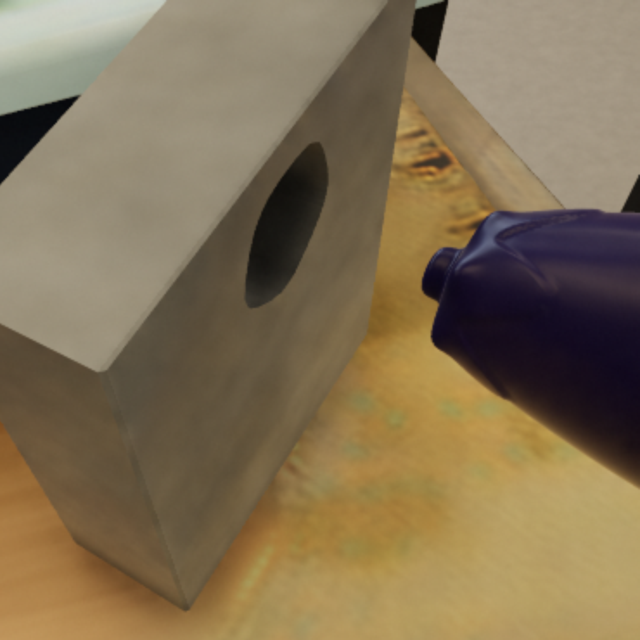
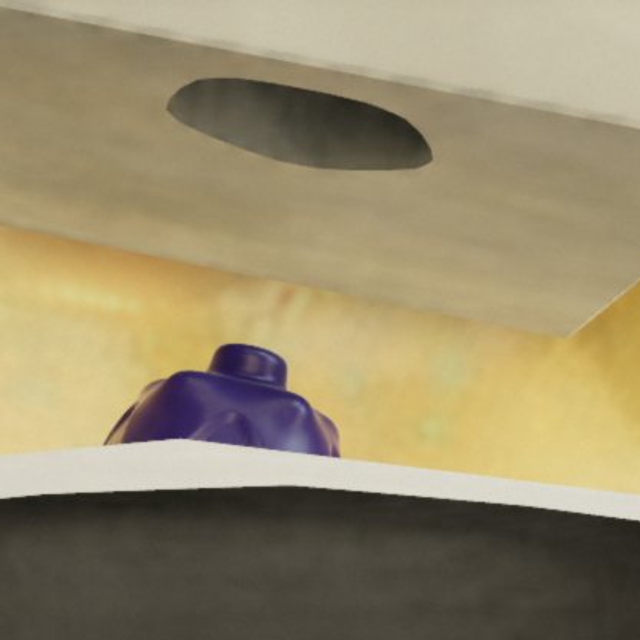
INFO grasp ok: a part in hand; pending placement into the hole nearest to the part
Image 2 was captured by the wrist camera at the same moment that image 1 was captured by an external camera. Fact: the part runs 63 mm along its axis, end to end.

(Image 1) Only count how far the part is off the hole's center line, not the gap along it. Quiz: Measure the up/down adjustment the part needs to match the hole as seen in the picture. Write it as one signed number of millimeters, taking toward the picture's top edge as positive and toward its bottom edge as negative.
-1 mm
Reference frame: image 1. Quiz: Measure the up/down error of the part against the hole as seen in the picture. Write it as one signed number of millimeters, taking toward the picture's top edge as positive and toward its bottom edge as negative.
+1 mm
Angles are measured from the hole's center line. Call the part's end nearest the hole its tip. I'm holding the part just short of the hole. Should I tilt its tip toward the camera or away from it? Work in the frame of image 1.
Toward the camera.
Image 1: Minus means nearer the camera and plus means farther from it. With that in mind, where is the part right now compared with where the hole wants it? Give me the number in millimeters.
-1 mm
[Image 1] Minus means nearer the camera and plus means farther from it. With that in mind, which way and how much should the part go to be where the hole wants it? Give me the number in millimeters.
+1 mm
